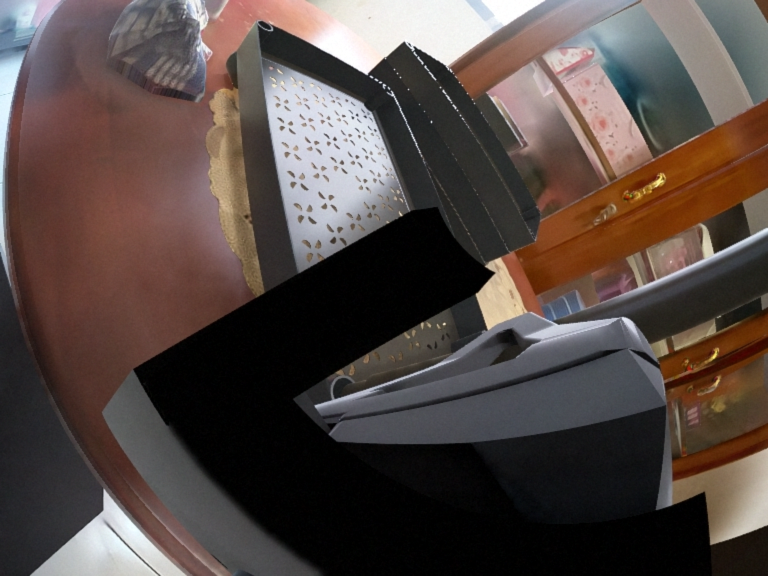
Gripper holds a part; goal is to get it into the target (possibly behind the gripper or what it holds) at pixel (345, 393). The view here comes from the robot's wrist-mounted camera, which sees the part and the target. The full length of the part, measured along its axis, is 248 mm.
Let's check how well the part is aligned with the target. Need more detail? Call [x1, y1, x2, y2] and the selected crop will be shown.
[290, 350, 390, 450]
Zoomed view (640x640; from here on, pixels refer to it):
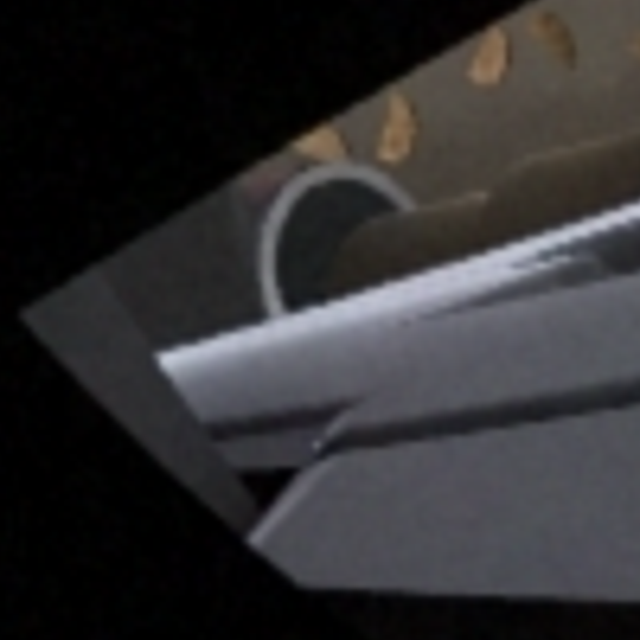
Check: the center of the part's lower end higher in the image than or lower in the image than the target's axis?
lower
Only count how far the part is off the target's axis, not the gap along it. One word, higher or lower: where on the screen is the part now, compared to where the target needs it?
lower
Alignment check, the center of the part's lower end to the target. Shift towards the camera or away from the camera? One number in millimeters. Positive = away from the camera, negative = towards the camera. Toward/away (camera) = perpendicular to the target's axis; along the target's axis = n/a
-2.1
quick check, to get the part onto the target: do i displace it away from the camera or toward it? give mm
toward the camera, 2.1 mm
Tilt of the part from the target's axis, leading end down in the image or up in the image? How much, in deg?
0 degrees
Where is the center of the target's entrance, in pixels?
(353,275)
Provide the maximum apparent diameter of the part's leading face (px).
182
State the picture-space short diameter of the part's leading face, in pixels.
137
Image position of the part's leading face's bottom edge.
(414,396)
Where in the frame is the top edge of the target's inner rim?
(333,183)
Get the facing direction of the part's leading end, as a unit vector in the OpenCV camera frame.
[-0.72, 0.35, 0.60]
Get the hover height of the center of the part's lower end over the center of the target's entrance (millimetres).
1.3
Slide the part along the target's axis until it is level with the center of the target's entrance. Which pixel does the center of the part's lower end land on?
(383,309)
